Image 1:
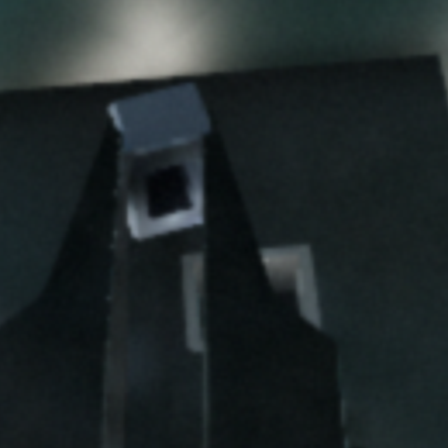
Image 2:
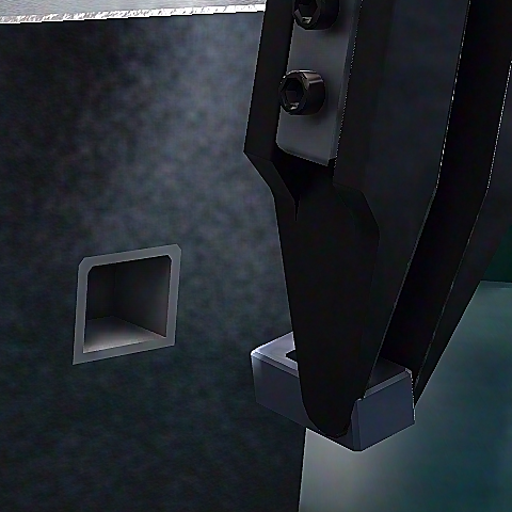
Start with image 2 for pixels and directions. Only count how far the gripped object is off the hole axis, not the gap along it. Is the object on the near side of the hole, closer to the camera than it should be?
No
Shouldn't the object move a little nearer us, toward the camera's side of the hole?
Yes
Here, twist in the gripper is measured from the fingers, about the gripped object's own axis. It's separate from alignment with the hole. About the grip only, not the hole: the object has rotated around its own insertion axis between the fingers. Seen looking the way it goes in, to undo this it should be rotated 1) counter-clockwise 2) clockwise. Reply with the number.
2
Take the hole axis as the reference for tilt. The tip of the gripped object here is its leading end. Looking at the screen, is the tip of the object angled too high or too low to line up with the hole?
Too high
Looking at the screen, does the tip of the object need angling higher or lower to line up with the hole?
Lower
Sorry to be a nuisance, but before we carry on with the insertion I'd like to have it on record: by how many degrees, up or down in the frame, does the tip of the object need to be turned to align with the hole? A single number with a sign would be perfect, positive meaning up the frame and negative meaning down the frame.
-3°
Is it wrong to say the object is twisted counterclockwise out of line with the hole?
No
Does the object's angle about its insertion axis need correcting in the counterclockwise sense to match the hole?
No.
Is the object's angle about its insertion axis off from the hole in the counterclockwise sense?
Yes.
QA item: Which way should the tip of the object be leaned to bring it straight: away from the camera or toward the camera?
The tip should be leaned 2° toward the camera.
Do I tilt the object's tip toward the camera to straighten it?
Yes.
